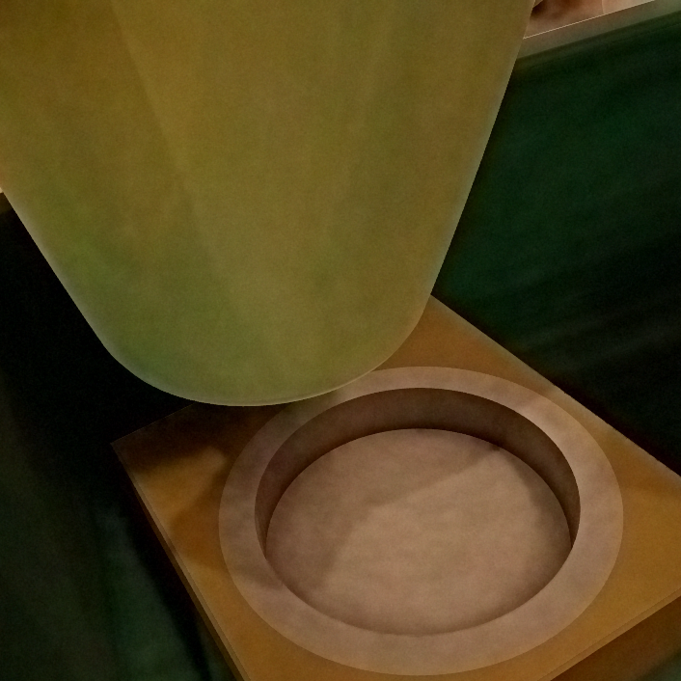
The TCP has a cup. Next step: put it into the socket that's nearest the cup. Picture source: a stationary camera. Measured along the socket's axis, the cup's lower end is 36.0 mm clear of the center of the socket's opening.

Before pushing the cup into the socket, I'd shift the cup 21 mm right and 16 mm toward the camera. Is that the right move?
No. Swing the cup's top 5° left and 3° away from the camera, pivoting on its lower end. Then make that move, and guide it straight in.
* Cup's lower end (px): [260, 297]
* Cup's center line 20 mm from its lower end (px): [247, 181]
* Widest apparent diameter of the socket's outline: 325 px
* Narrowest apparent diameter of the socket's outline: 247 px
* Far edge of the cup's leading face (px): [257, 210]
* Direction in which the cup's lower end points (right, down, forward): [0.05, 0.61, 0.79]
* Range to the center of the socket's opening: 13.4 cm
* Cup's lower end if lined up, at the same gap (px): [403, 336]
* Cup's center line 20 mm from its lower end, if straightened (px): [234, 178]
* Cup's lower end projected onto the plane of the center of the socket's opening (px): [293, 448]
